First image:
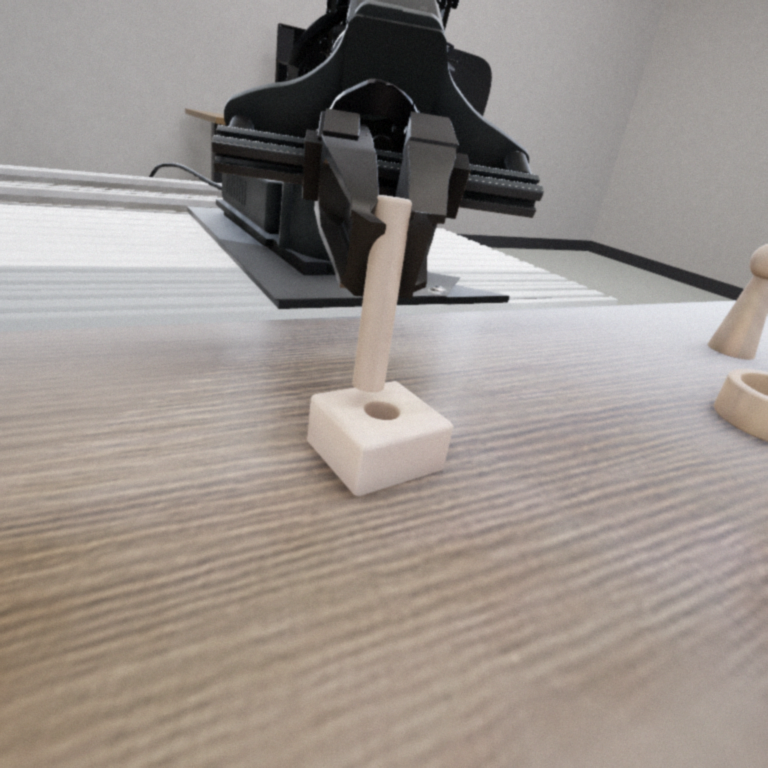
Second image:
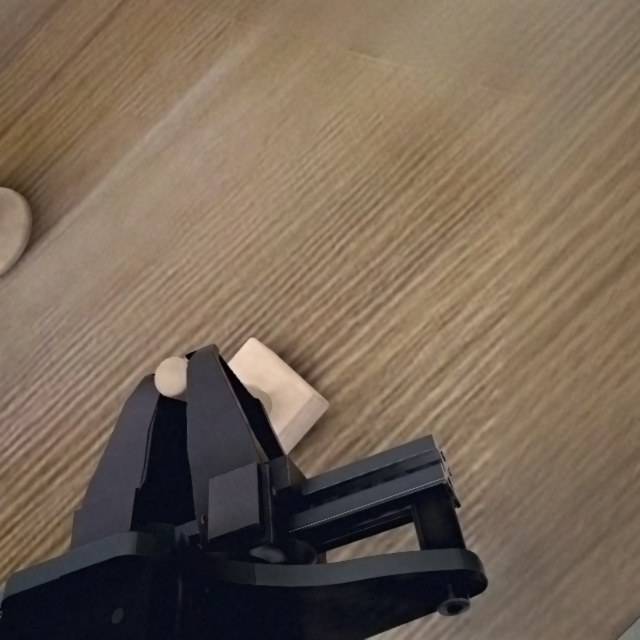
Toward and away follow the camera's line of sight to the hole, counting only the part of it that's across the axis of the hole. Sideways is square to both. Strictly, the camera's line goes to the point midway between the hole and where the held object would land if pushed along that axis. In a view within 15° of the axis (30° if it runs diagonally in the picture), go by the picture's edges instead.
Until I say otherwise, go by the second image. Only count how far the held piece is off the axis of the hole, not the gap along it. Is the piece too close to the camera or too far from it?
Too close
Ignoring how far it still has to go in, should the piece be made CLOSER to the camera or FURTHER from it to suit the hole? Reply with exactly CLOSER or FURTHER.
FURTHER
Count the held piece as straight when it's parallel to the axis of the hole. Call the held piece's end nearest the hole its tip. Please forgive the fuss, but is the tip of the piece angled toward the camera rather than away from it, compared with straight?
No
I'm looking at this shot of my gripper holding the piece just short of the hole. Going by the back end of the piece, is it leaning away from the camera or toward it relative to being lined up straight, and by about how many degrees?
Toward the camera, 3°
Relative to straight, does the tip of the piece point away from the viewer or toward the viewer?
away
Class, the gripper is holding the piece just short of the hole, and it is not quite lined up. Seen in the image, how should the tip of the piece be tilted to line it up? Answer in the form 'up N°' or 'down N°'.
down 4°
